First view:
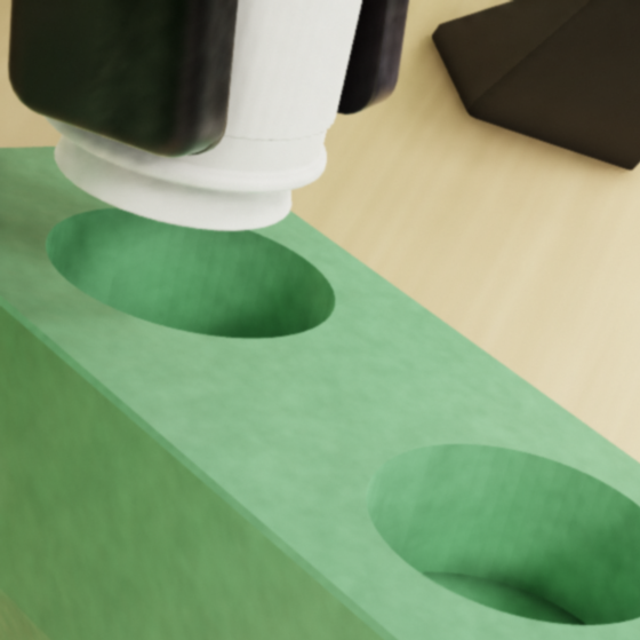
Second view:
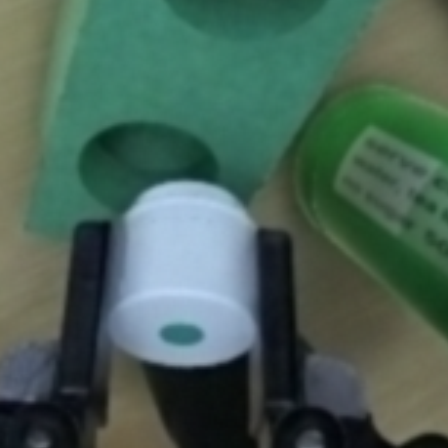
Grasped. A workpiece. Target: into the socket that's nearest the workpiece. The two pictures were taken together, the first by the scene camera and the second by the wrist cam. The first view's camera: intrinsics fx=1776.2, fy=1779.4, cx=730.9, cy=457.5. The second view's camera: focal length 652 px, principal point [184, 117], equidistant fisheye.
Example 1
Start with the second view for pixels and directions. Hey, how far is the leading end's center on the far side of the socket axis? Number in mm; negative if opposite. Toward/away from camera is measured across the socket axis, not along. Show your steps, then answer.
The second view: leading end at [188, 220], socket at [148, 174]
The first view: leading end at [175, 179], socket at [194, 269]
Let g be the gap along the axis, d the offset away from the second view's camera, and s the offset to the right in the second view
s ≈ 9.9 mm
In the second view it looks 8.8 mm out along the axis: 0.73 g + 0.68 d - 0.03 s = 8.8
In the first view it looks -4.0 mm across the axis (right is positive): -0.82 d - 0.58 s = -4.0
Solving: g = 14.4 mm, d = -2.1 mm
Final answer: -2.1

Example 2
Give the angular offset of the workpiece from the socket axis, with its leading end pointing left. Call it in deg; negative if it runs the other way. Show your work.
Leading end at [188, 220]
20 mm back along its center line: [184, 297]
If it were straight, that would be at [183, 297]
The difference has a component of 0.1 px right
At about 5.03 px/mm, that's 0.1 / 5.03 = 0.0 mm
Its back end leans asin(0.0 / 20) = 0° that way
Final answer: 0
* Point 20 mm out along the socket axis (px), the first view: [228, 114]
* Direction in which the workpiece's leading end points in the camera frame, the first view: [-0.32, 0.85, 0.42]
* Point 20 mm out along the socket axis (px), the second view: [140, 242]
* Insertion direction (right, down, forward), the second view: [0.05, -0.67, 0.74]
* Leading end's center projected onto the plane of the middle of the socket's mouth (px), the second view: [191, 172]
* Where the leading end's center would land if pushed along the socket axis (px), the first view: [151, 294]
